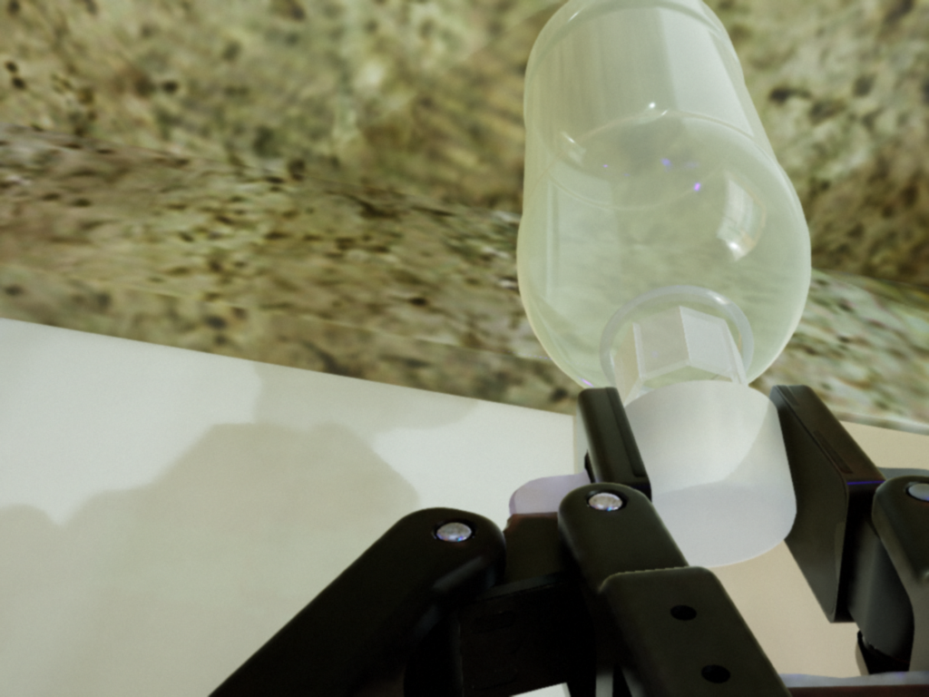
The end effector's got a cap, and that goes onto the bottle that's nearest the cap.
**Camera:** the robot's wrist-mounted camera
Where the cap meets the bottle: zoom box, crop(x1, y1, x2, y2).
crop(540, 320, 810, 590)
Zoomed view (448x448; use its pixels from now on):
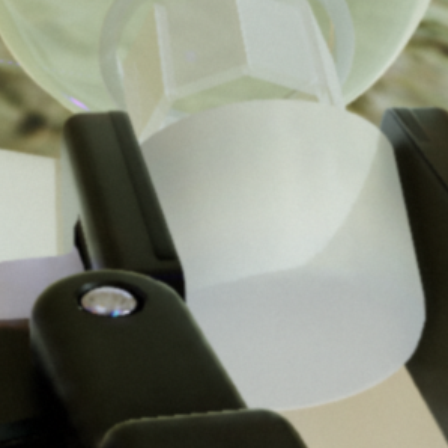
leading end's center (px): x=253, y=181
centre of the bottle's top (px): x=242, y=152
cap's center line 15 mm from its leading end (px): x=275, y=313
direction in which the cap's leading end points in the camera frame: [0.01, -0.78, 0.63]
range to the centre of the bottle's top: 17.7 cm
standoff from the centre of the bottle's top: 4.7 mm
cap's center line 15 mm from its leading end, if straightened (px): x=272, y=286
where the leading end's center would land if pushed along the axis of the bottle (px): x=248, y=151
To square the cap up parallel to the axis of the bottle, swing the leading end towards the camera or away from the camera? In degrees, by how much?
away, 16 degrees
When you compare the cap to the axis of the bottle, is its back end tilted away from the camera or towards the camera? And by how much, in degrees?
away, 16 degrees
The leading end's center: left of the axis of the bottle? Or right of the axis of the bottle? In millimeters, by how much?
right, 0.6 mm
